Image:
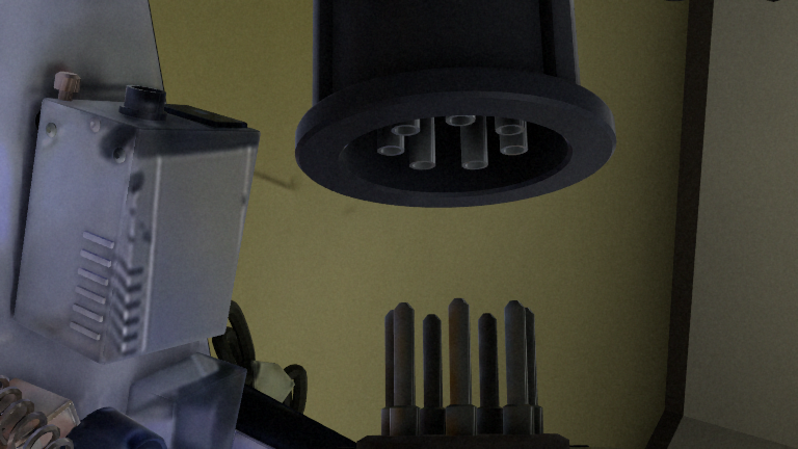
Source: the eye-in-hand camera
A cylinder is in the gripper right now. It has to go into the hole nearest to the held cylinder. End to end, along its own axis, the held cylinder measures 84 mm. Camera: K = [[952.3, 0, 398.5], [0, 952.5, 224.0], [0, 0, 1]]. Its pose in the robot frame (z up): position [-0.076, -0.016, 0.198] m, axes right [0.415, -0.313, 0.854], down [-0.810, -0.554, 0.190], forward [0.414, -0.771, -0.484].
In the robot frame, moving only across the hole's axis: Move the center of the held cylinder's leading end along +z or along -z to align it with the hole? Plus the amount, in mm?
0.0 mm

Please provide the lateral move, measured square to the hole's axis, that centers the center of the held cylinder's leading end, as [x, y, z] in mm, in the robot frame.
[0.0, 0.0, 0.0]

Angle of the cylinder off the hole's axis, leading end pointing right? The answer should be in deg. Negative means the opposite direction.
+1

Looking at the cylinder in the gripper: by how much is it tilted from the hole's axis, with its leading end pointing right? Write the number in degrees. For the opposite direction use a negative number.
+1

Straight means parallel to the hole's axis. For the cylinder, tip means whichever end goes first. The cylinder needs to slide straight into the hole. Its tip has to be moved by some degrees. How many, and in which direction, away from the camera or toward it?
4 degrees, away from the camera.

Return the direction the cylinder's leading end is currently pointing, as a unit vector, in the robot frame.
[0.87, 0.39, -0.29]
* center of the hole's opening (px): (454, 160)
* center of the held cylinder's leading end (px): (459, 307)
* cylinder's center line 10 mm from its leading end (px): (461, 420)
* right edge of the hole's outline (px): (568, 156)
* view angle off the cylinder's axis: 83°
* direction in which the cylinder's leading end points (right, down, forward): [-0.01, -0.98, 0.20]

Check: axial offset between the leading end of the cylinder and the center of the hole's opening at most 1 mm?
no
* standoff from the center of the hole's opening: 14.1 mm
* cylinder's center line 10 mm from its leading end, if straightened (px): (462, 419)
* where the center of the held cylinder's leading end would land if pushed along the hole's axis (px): (454, 160)
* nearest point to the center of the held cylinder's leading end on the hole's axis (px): (459, 307)
